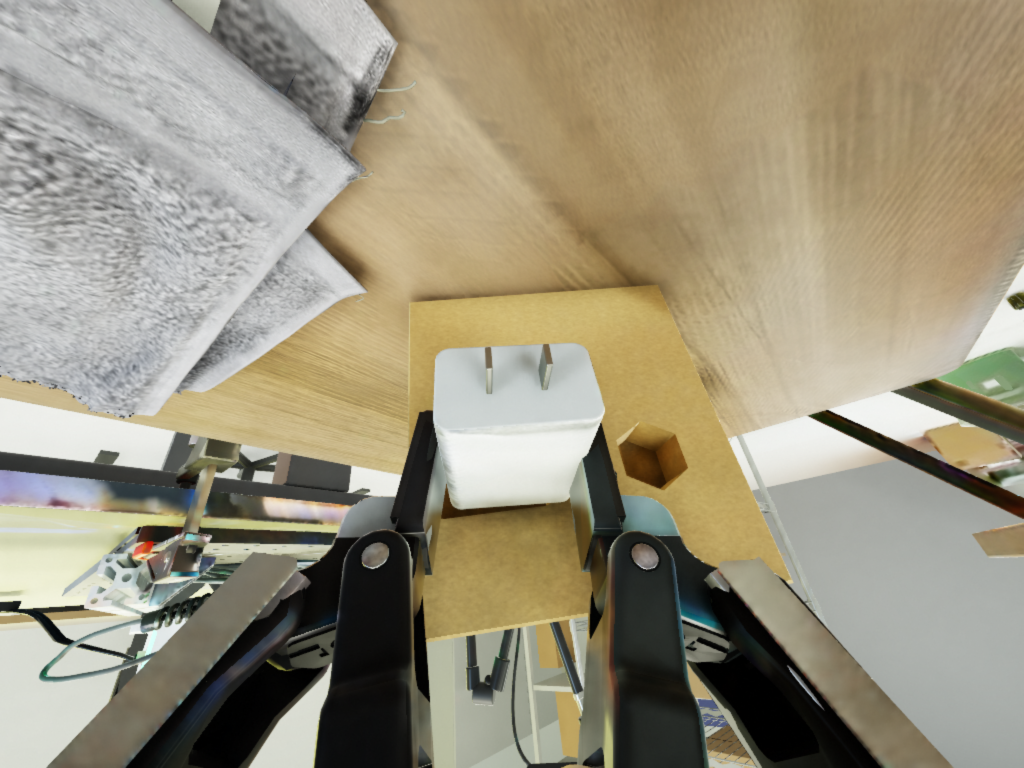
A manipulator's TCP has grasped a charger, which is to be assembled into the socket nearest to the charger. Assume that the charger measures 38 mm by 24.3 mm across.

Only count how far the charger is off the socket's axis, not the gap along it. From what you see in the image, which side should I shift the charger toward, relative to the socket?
The left
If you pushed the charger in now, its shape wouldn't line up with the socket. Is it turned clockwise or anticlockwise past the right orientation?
It's turned clockwise past it.
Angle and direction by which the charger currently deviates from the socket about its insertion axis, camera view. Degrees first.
3° clockwise
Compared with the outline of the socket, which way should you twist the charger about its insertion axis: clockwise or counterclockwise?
Twist it counterclockwise.
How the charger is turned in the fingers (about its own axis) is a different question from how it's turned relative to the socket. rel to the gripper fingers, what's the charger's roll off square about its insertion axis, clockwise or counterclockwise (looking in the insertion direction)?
counterclockwise
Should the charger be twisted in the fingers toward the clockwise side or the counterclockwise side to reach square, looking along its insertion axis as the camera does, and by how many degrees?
the clockwise side, 5 degrees
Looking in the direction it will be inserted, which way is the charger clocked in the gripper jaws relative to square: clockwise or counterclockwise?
Counterclockwise
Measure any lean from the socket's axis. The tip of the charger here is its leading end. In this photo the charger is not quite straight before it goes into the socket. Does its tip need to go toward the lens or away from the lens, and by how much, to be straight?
Away from the lens, 7°
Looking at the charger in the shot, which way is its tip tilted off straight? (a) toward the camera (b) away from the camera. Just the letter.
a
